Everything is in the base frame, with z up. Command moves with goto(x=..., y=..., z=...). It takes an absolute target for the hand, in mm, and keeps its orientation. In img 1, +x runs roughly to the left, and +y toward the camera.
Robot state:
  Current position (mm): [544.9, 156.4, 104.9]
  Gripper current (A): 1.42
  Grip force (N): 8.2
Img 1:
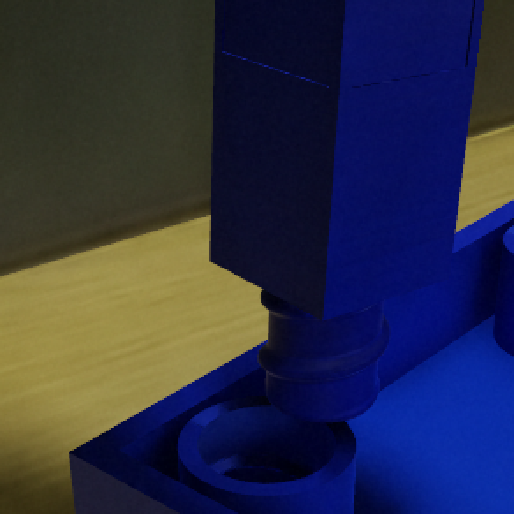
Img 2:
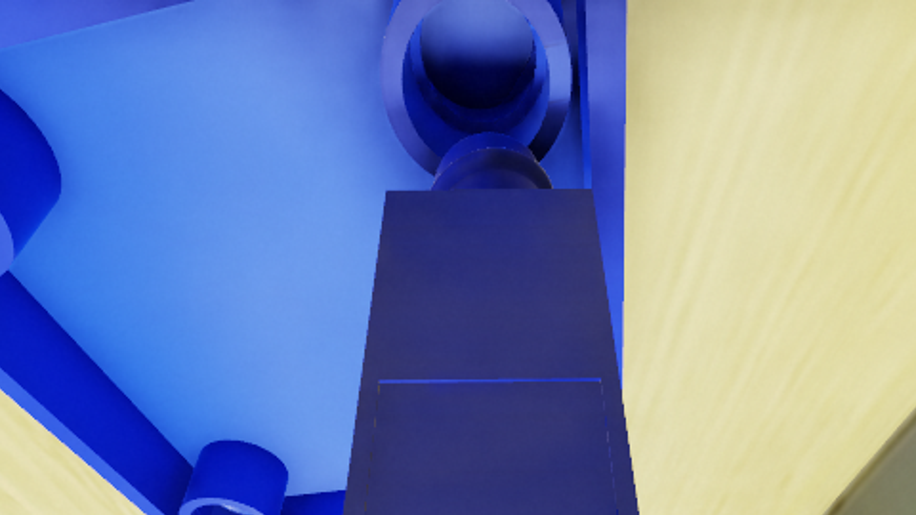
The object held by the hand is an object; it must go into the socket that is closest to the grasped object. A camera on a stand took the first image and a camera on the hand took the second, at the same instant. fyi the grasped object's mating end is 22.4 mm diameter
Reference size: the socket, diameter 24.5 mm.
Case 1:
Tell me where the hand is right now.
[544.9, 156.4, 104.9]
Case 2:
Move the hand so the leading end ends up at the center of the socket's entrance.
goto(x=555.2, y=166.7, z=102.0)
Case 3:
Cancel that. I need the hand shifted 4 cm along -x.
goto(x=504.9, y=156.4, z=104.9)
